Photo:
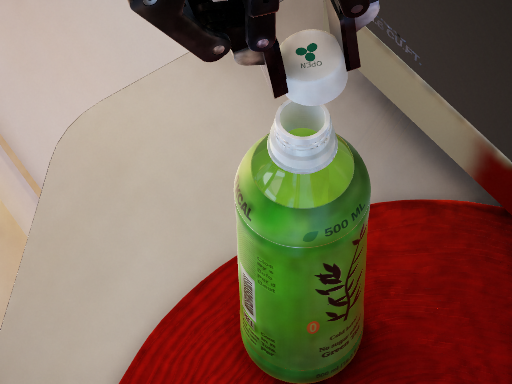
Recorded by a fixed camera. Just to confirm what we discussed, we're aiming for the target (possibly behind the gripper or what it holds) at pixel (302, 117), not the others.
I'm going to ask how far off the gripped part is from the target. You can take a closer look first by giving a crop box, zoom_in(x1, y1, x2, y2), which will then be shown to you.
zoom_in(260, 20, 390, 150)
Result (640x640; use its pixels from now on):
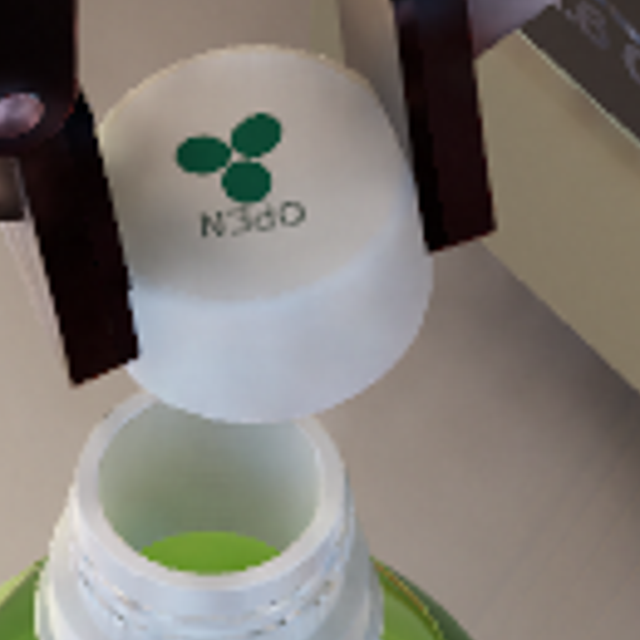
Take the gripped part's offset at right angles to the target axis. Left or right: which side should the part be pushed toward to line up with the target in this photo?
left
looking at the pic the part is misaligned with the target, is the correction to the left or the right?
to the left
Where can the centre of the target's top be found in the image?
[209, 481]
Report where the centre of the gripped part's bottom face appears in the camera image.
[265, 291]
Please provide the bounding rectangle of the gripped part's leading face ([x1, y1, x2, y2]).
[99, 154, 433, 430]
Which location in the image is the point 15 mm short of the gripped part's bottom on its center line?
[247, 191]
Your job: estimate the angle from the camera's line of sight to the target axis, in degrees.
36°
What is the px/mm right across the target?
10.9
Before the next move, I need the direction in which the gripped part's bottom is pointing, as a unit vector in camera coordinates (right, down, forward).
[0.14, 0.52, 0.84]
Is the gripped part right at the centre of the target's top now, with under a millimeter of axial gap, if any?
no
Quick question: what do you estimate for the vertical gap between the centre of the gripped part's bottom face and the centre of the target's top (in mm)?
28.1 mm
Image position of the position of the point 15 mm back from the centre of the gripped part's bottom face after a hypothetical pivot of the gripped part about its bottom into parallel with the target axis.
[267, 185]
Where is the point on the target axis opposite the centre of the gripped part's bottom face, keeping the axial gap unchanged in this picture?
[211, 294]
